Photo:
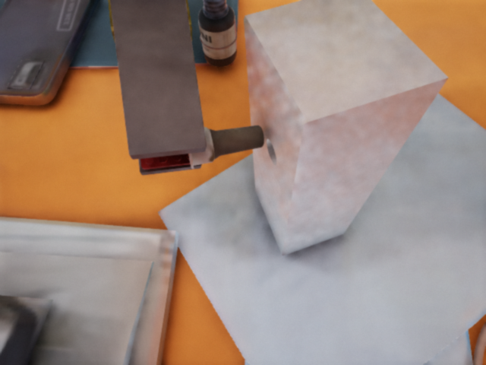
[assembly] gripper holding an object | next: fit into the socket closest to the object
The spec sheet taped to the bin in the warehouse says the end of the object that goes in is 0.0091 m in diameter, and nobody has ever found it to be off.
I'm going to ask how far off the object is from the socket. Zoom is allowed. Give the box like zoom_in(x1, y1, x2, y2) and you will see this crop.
zoom_in(180, 70, 300, 190)
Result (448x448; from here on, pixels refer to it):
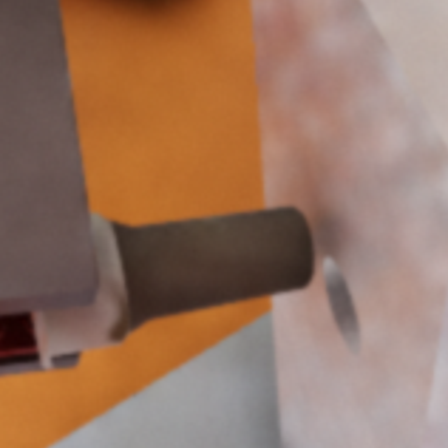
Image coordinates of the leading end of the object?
[303, 246]
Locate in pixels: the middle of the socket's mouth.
[341, 306]
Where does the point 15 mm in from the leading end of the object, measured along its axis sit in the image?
[155, 271]
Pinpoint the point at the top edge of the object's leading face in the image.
[296, 204]
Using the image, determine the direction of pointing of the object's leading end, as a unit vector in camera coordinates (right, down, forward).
[0.97, -0.19, 0.16]
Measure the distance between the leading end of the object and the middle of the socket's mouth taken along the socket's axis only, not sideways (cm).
0.16 cm
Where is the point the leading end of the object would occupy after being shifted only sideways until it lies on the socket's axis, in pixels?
[326, 311]
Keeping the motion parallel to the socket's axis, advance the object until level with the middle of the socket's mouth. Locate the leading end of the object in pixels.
[319, 241]
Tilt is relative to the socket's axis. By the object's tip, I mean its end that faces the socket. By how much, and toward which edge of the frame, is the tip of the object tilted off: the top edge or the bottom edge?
7.6° toward the bottom edge
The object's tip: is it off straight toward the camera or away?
Away, by 2.9°.
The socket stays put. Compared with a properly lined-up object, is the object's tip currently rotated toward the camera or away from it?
The tip is rotated 2.9° away from the camera.
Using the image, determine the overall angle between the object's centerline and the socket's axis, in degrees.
8.1 deg
